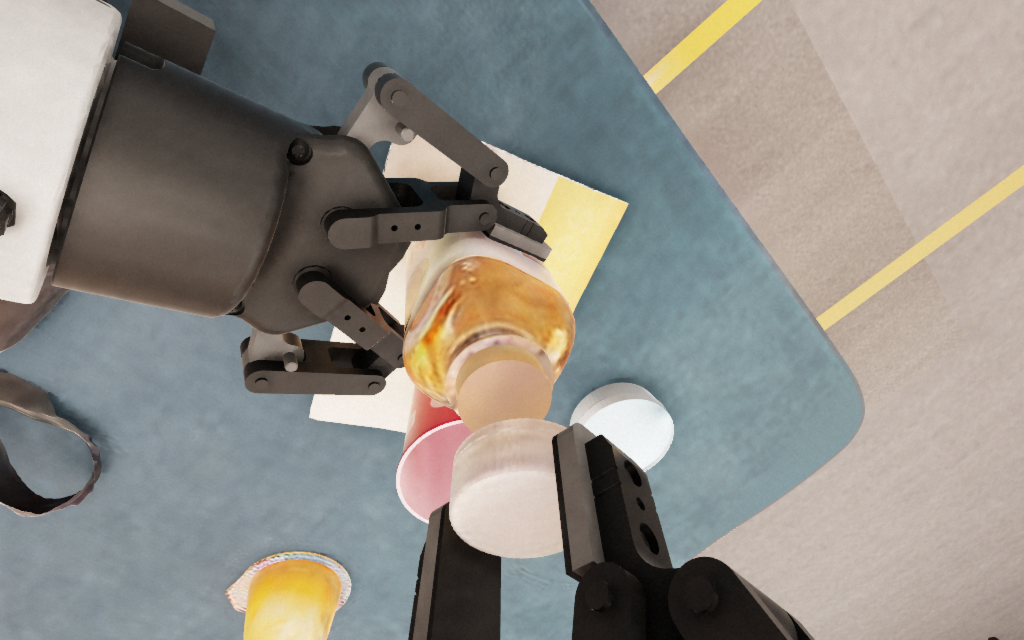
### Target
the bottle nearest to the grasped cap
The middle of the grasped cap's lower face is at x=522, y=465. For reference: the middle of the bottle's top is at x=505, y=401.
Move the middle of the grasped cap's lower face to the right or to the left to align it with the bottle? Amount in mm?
Left, 0.1 mm
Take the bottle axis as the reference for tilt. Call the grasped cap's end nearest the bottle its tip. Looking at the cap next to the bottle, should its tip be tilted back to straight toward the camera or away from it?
Its tip should be tilted back away from the camera.
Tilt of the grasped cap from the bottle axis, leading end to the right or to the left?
Right
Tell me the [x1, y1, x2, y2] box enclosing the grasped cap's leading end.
[453, 417, 591, 506]
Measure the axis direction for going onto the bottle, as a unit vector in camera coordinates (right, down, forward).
[-0.16, -0.46, 0.88]
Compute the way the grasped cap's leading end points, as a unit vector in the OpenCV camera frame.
[-0.02, -0.59, 0.81]
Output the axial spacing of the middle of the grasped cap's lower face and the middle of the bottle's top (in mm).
30.5 mm
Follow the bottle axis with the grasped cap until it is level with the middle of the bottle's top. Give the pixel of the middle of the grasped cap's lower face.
x=505, y=401
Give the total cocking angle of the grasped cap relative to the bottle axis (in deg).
12°
